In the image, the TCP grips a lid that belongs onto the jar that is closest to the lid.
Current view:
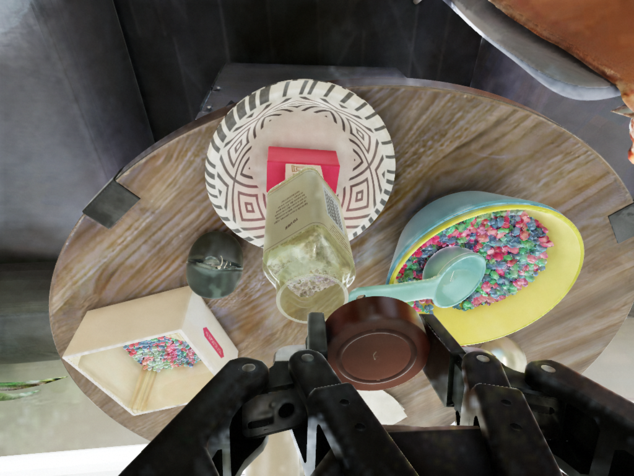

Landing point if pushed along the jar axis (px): [358, 280]
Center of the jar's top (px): [312, 300]
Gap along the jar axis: 34 mm
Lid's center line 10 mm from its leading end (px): [375, 353]
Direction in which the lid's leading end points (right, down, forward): [-0.03, -0.54, 0.84]
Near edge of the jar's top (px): [306, 274]
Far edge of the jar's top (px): [317, 323]
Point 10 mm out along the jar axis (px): [313, 314]
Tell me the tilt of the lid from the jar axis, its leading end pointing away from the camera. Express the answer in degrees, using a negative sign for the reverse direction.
+5
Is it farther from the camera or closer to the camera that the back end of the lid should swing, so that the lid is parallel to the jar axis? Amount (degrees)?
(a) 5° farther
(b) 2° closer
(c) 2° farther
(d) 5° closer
a
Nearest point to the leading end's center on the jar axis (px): [317, 355]
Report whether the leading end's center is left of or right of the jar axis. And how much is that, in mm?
25 mm right
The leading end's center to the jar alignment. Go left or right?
Left
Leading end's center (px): [371, 334]
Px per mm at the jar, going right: 1.9
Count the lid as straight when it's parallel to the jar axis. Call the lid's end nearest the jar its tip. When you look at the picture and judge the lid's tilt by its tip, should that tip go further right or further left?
The tip should go further left.
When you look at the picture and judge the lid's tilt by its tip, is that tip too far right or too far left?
The tip is too far right.
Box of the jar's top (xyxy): [276, 273, 348, 323]
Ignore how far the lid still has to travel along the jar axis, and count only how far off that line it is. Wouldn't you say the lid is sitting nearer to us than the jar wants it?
Yes
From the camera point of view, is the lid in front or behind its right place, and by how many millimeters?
In front, 10 mm
